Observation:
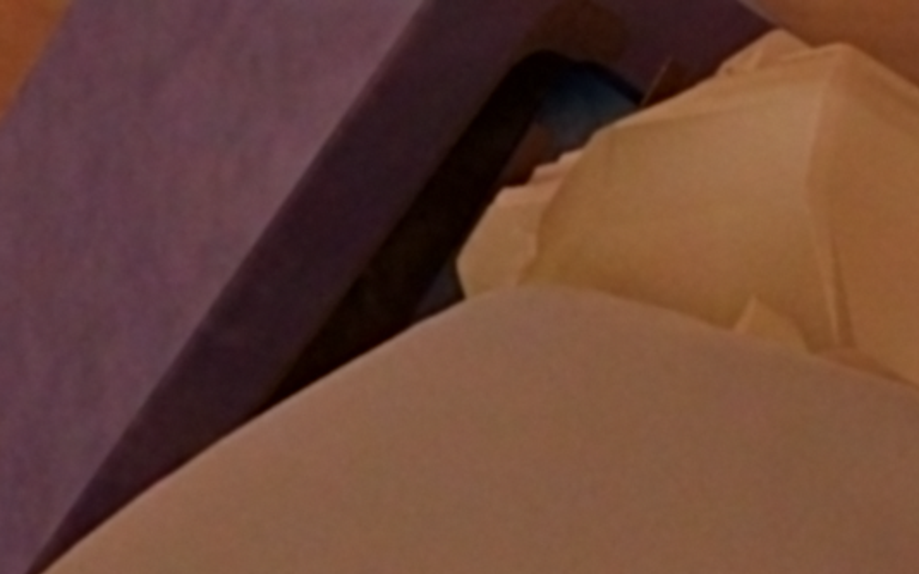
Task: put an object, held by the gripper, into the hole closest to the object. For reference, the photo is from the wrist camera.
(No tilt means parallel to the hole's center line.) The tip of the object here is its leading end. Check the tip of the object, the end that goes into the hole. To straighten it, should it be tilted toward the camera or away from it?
Away from it
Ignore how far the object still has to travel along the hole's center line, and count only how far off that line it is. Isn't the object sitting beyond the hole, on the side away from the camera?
No
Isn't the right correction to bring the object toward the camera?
No
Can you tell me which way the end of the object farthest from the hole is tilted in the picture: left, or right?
Right
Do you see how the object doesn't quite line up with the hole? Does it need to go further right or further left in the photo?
It needs to go further left.
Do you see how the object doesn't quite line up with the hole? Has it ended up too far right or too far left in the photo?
It's ended up too far right.
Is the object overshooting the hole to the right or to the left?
right
